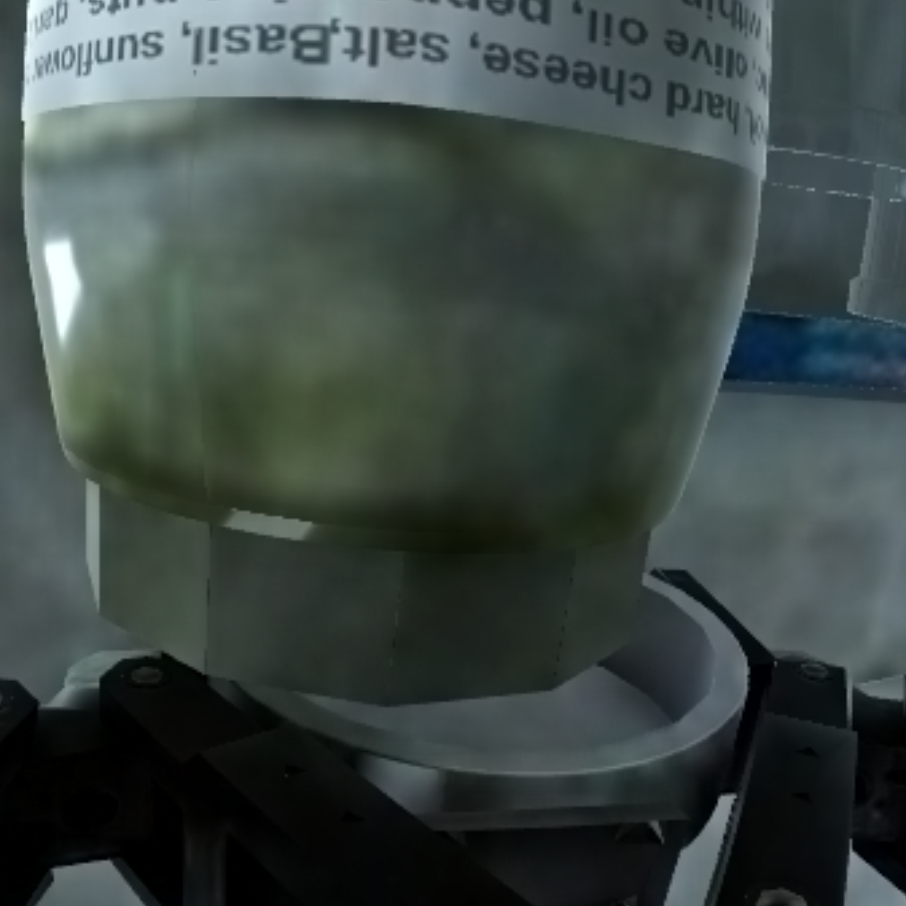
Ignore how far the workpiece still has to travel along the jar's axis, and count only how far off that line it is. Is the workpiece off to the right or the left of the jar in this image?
The right
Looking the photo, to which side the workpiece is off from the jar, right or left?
Right
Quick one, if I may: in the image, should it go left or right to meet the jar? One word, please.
left
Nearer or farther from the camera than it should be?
farther
